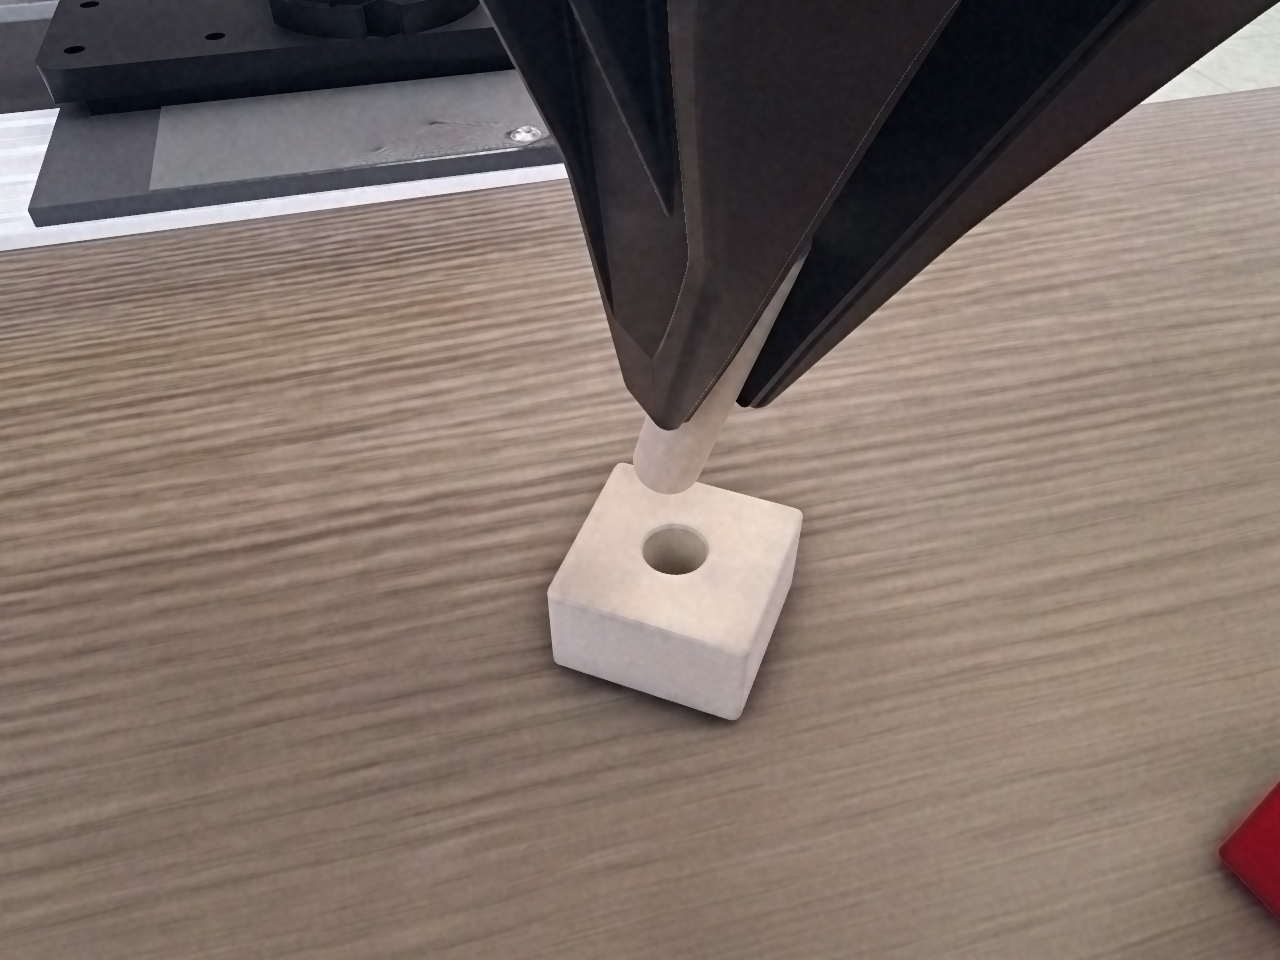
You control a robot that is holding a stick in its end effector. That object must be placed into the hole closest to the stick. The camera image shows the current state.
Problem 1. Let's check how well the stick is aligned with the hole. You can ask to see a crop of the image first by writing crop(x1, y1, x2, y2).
crop(540, 350, 810, 620)
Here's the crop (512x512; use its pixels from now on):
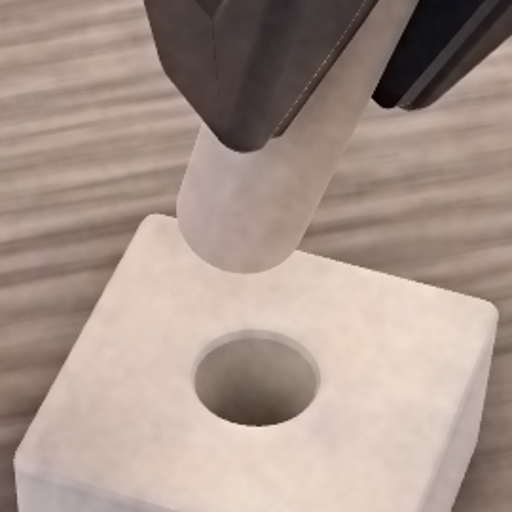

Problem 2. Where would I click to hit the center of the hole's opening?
[255, 374]

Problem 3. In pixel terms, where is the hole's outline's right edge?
[318, 376]

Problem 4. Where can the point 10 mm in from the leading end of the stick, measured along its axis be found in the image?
[266, 150]

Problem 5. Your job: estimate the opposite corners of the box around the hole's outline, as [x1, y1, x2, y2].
[193, 329, 317, 421]

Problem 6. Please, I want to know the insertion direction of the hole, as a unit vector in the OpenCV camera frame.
[0.00, 0.72, 0.70]

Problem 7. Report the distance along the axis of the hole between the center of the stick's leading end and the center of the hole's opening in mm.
17 mm

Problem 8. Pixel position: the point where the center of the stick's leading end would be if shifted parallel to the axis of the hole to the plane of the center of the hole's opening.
[234, 382]

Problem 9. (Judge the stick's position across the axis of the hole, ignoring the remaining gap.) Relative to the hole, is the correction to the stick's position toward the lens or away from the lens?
Away from the lens

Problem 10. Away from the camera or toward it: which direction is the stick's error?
Toward the camera.

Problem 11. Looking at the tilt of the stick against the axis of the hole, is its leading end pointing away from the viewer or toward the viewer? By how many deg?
Away, 21°

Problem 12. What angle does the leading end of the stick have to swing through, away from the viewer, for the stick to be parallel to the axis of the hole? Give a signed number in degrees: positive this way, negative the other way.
-21

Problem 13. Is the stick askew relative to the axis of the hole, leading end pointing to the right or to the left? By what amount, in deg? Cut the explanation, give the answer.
Left, 9°

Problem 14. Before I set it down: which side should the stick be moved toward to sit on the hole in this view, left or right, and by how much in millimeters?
Right, 2 millimeters

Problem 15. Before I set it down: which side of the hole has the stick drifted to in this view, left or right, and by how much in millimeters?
Left, 2 millimeters
